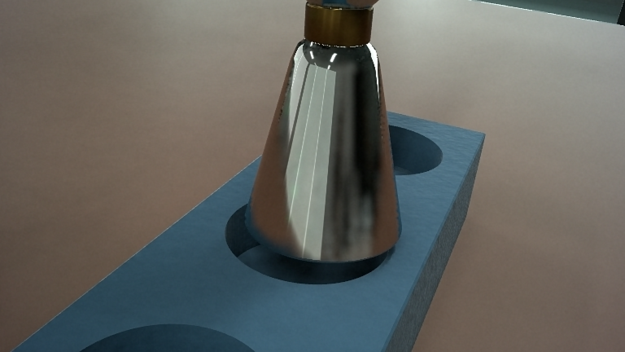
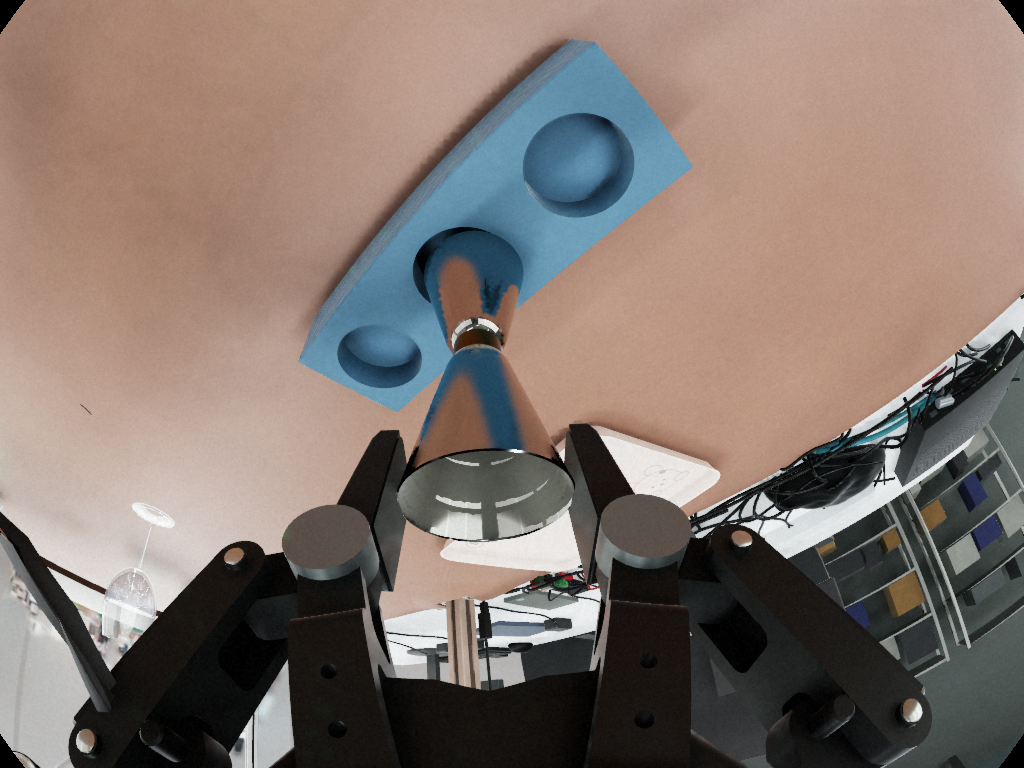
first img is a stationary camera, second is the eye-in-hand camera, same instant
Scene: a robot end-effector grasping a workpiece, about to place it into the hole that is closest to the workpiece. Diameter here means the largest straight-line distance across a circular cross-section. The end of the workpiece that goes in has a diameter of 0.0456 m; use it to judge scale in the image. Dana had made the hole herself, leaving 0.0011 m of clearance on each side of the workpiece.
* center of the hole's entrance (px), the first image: (307, 233)
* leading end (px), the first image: (323, 220)
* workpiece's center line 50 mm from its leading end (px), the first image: (336, 49)
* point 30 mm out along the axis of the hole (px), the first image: (316, 139)
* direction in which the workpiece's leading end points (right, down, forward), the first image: [-0.06, 0.91, 0.41]
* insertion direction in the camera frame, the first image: [-0.09, 0.88, 0.46]
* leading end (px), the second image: (473, 276)
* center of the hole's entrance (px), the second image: (463, 272)
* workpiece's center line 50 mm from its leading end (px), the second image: (476, 342)
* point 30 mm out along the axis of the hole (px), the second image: (464, 311)
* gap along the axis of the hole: 3.6 mm
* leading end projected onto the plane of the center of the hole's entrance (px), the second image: (473, 271)
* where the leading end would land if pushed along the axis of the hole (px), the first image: (322, 231)
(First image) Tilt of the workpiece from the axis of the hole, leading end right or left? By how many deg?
right, 2 degrees
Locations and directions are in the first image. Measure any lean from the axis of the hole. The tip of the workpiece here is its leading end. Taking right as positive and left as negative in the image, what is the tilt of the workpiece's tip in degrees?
2°
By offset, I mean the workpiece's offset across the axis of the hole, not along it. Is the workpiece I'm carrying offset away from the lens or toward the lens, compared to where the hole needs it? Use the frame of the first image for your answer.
It's offset away from the lens.
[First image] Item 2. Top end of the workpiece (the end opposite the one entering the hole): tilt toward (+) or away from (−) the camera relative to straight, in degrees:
-3°
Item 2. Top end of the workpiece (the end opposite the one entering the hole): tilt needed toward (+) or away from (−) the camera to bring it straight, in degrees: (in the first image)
3°
